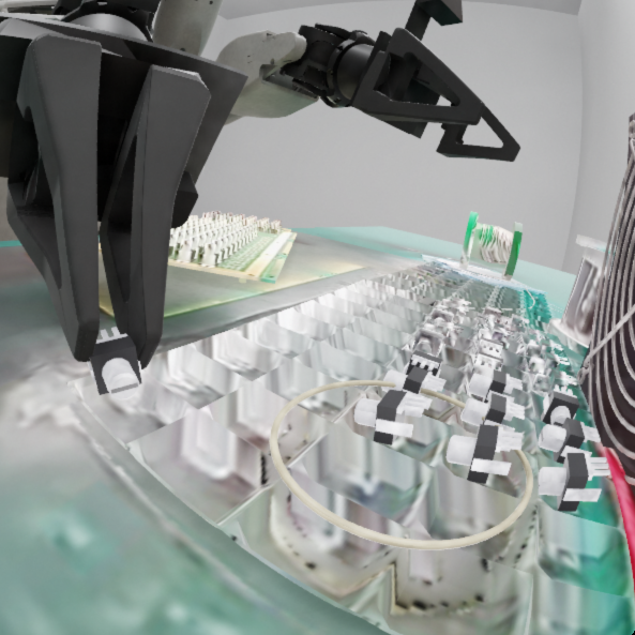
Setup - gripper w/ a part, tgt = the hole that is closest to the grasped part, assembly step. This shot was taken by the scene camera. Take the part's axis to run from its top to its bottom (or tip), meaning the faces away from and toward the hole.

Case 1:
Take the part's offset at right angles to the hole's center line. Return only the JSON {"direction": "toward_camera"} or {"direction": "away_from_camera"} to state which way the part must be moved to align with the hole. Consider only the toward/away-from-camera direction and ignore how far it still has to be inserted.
{"direction": "toward_camera"}

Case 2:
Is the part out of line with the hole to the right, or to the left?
left

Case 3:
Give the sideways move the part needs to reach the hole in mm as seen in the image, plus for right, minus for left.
+2.5 mm

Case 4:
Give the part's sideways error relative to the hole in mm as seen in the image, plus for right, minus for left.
-2.5 mm

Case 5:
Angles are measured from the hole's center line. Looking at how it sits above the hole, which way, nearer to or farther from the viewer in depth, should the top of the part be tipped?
Away from the viewer

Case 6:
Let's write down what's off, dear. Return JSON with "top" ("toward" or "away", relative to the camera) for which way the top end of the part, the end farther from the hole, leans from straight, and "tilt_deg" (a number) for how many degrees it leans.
{"top": "toward", "tilt_deg": 4}

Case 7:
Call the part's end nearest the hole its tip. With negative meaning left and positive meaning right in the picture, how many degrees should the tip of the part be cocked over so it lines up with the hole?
-10°

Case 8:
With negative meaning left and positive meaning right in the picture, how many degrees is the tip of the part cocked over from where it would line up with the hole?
10°

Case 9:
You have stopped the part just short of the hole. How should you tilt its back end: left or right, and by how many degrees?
Right, 10°
